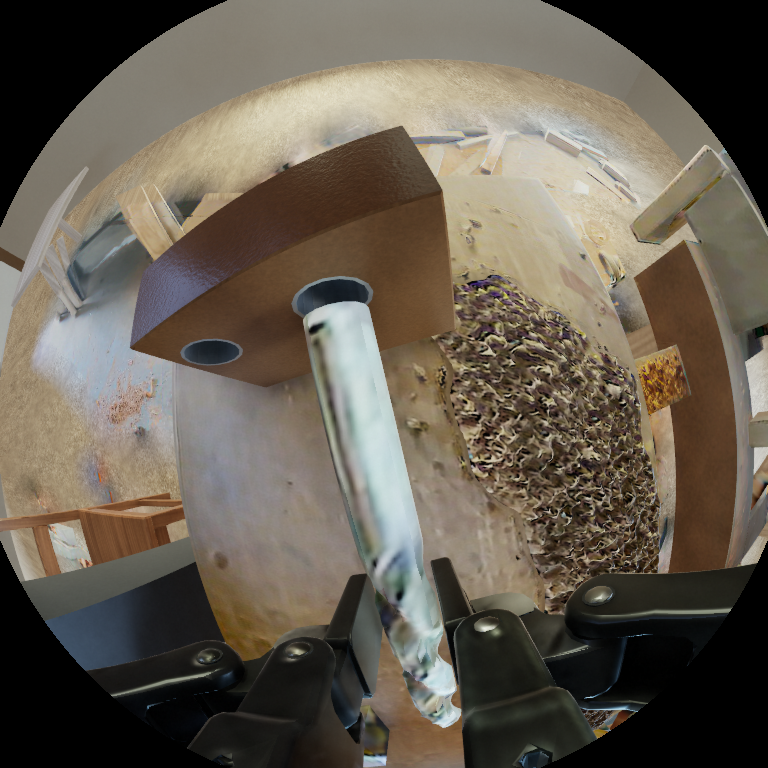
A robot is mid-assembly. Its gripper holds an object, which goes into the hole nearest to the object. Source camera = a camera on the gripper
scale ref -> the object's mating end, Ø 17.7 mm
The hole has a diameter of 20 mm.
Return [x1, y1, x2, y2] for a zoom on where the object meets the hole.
[170, 200, 520, 550]
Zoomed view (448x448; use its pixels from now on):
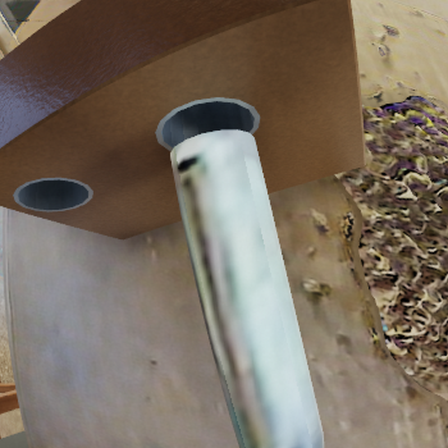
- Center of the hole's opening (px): (208, 129)
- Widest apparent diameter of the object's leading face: 86 px
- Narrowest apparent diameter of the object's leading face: 29 px
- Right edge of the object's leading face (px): (254, 139)
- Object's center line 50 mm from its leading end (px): (266, 385)
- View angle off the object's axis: 70°
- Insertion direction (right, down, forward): [-0.21, -0.95, 0.22]
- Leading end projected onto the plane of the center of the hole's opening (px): (209, 128)

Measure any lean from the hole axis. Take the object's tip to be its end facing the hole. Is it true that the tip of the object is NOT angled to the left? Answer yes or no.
no

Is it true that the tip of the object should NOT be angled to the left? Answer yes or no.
yes

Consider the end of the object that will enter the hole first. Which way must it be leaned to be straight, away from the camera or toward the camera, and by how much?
Away from the camera, 8°
